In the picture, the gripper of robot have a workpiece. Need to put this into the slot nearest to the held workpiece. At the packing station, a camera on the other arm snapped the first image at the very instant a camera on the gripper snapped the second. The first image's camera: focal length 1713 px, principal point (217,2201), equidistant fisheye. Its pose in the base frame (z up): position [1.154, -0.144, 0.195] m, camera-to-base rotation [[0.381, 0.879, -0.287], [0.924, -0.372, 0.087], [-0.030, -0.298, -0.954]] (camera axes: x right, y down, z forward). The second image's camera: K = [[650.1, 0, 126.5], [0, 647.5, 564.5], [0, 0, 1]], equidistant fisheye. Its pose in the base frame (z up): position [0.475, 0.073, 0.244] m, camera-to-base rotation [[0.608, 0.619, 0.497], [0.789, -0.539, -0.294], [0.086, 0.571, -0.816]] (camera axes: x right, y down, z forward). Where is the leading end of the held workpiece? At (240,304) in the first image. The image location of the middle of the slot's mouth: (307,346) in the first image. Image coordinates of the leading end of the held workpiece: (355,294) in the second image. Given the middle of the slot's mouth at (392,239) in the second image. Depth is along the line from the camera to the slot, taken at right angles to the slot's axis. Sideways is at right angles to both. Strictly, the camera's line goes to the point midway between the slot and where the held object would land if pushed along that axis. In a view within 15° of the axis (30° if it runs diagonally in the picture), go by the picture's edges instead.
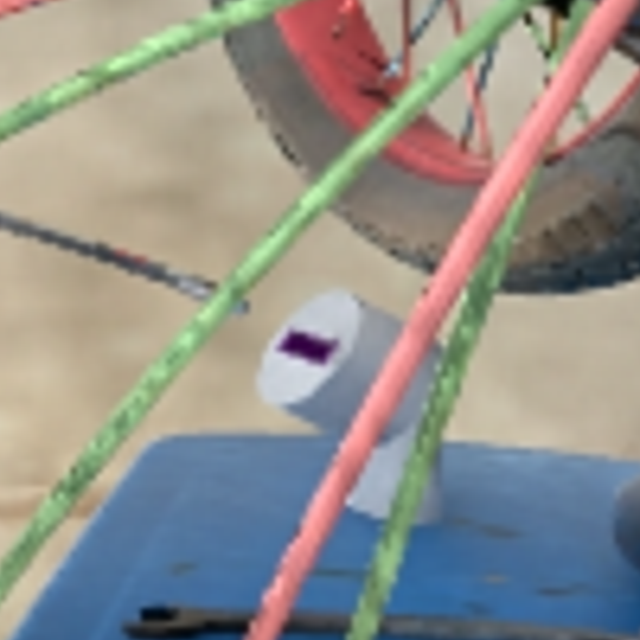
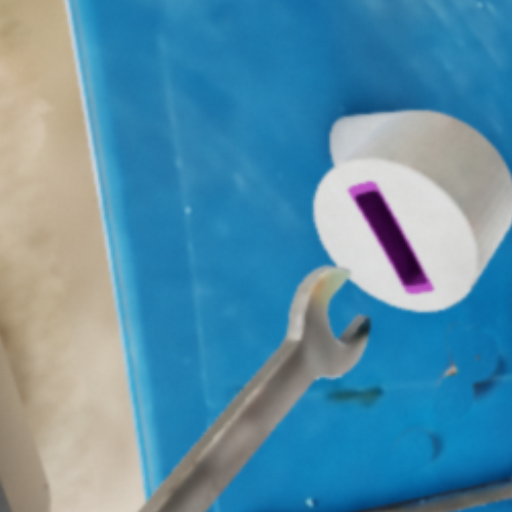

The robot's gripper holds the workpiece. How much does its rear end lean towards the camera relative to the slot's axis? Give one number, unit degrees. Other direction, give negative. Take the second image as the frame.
-3.4
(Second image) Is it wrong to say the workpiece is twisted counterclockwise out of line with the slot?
Yes
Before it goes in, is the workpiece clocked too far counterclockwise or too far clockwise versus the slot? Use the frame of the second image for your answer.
clockwise
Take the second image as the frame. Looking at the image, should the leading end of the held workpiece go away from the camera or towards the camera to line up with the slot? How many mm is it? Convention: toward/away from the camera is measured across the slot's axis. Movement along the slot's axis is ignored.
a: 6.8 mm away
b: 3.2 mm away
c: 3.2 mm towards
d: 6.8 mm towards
b
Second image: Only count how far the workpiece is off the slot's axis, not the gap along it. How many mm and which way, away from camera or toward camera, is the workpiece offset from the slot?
3.2 mm toward the camera.
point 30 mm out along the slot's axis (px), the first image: (234,311)
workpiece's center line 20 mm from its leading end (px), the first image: (187,283)
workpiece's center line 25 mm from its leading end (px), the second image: (304,354)
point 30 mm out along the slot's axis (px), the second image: (345,296)
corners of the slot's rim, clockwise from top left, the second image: (353,195), (377,189), (428,283), (405,286)
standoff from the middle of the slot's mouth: 29.7 mm
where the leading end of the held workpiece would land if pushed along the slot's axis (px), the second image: (401,237)
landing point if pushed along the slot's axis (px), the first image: (312,339)
